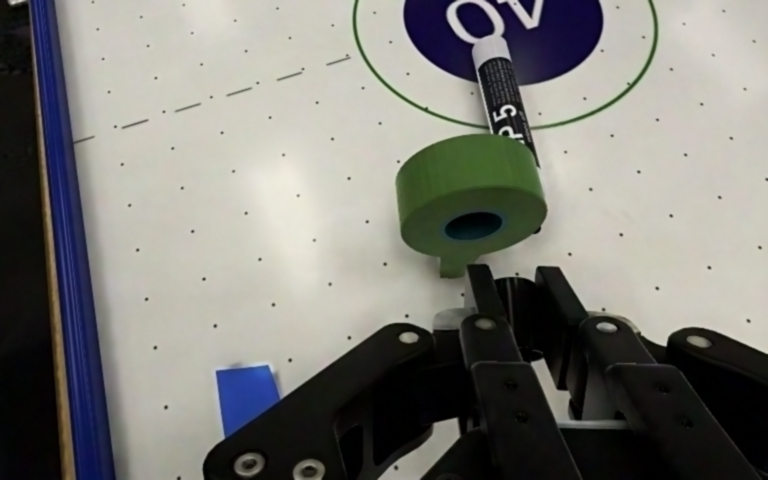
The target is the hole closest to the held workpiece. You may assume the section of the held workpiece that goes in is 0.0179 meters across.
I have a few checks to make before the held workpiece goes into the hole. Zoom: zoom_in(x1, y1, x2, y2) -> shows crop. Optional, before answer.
zoom_in(410, 180, 610, 380)
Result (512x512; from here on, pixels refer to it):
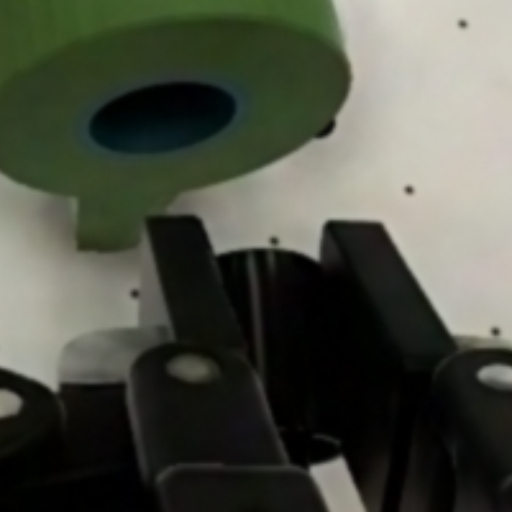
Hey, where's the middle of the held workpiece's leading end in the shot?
x=256, y=271
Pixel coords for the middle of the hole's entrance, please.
x=162, y=119
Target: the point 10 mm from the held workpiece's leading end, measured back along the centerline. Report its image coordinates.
x=262, y=347
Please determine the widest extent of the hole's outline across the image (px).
150
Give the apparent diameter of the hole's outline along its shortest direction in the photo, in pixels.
67
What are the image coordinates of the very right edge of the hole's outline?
x=236, y=105
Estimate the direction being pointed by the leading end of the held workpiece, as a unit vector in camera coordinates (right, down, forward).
[0.04, -0.89, 0.45]
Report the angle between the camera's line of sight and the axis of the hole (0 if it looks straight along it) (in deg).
63
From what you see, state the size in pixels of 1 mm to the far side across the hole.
3.3
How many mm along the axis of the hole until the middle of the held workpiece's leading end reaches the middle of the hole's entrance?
24.8 mm
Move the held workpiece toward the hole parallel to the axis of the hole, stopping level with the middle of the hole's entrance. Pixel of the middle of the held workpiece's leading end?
x=221, y=100
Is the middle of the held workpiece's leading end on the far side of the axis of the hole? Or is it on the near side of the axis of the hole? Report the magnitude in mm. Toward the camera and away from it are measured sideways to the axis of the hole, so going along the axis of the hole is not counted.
2.2 mm to the near side
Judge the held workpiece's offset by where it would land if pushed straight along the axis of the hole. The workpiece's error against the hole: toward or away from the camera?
Toward
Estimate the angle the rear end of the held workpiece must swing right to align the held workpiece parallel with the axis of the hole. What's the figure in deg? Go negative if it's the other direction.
7
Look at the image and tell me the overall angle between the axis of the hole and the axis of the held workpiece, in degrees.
7
